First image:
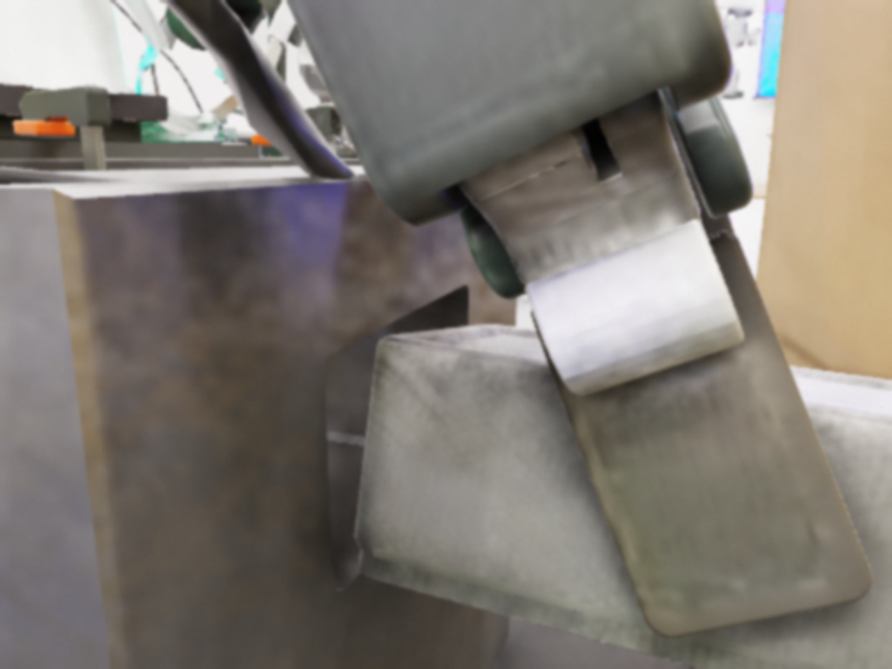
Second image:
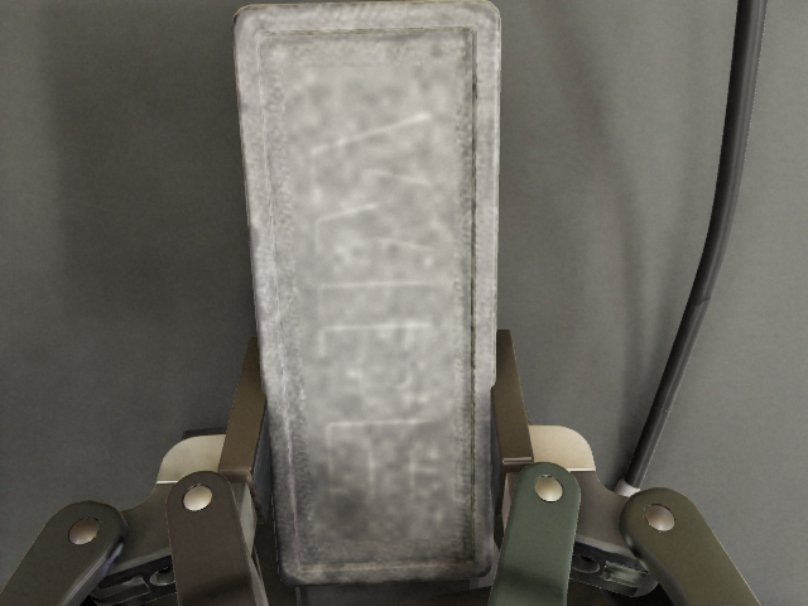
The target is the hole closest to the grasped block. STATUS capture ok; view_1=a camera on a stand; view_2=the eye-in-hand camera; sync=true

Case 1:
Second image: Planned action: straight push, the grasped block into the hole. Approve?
Not yet. Tilt the grasped block's back end 3° toward the camera, pivoting on its leading end. Twist it 11° counterclockwise, as seen from its back end. Move the grasped block 2 mm right and 2 mm toward the camera. Then push it straight in.
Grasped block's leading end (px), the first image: x=426, y=424
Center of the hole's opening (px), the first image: x=412, y=415
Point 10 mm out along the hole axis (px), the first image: x=473, y=423
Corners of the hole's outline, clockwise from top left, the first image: x=323, y=351, x=468, y=283, x=467, y=455, x=333, y=602
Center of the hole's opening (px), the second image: x=396, y=553
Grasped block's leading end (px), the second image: x=387, y=545
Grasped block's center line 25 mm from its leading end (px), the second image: x=383, y=457
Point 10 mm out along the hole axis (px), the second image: x=396, y=520
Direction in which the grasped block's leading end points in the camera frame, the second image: [0.03, 0.96, 0.26]
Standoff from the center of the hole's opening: 1 mm
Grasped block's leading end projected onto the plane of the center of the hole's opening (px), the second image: x=387, y=549
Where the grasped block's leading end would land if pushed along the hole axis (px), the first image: x=417, y=422
